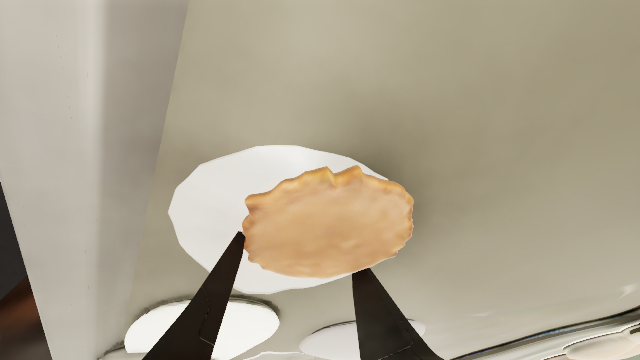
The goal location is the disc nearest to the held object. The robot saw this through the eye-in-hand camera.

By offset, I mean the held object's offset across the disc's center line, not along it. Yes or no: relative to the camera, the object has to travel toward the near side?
No

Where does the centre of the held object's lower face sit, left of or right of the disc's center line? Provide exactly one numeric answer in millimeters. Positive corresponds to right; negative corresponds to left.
20

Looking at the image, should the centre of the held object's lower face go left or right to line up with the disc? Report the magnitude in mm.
20 mm left

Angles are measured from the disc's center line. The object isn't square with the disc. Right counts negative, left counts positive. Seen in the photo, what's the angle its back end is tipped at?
2.0°

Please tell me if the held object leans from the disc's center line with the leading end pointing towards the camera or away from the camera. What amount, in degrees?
4.5 degrees towards

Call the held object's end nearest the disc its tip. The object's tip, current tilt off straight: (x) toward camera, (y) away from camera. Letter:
x
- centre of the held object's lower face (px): [327, 231]
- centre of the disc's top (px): [294, 242]
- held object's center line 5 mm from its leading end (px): [328, 239]
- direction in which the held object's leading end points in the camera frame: [-0.09, -0.66, 0.74]
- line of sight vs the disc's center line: 54.2 degrees
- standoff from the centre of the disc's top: 7 mm
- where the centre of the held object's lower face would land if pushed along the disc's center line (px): [326, 221]
